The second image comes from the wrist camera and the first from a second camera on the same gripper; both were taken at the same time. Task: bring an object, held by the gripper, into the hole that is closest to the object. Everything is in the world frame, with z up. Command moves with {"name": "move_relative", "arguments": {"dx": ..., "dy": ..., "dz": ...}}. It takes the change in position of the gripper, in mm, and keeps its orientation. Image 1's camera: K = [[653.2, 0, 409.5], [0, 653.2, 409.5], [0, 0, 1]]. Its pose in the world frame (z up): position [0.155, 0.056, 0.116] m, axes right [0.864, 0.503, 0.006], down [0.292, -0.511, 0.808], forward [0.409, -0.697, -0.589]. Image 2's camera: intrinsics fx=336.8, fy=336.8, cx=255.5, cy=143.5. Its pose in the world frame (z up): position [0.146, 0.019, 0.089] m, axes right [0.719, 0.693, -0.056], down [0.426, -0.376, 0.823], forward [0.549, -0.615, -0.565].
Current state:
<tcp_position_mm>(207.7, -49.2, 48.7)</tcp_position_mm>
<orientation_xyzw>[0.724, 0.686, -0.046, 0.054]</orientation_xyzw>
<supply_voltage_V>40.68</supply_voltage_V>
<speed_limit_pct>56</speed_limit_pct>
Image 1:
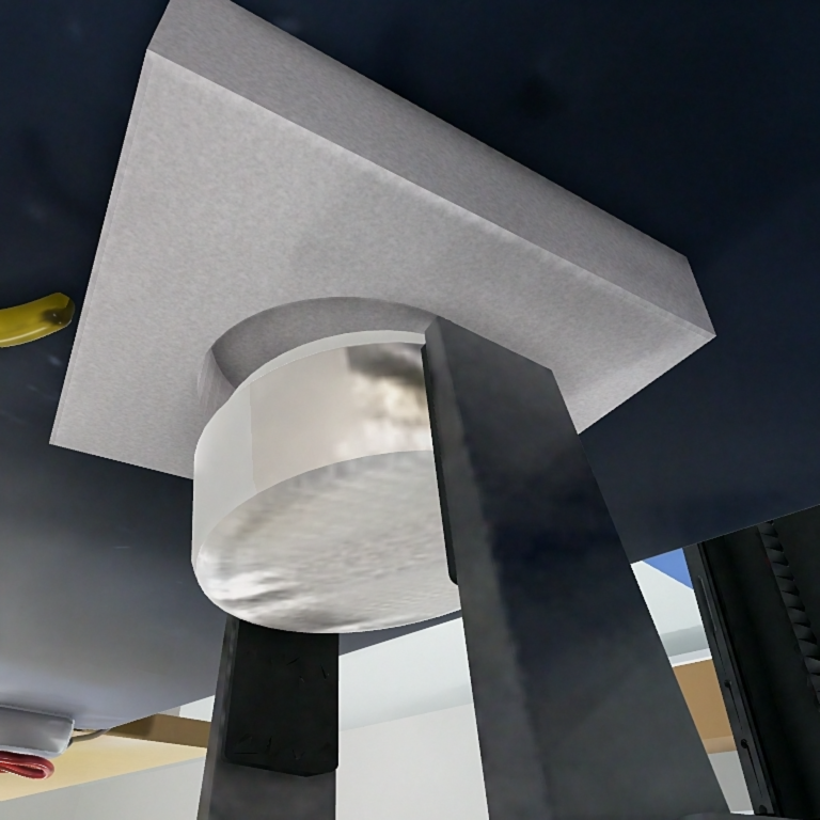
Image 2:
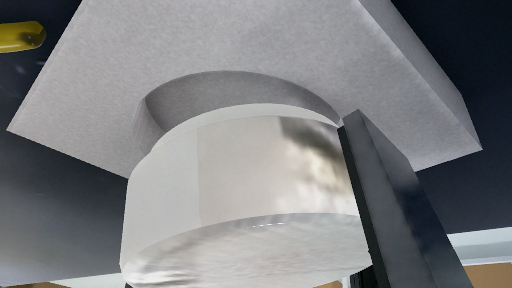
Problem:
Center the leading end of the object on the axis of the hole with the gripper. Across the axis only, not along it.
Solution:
{"name": "move_relative", "arguments": {"dx": 0.2, "dy": -6.4, "dz": 0.0}}
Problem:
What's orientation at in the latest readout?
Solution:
[0.724, 0.686, -0.046, 0.054]
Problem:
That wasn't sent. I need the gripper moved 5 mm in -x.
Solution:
{"name": "move_relative", "arguments": {"dx": -5.0, "dy": 0.0, "dz": 0.0}}
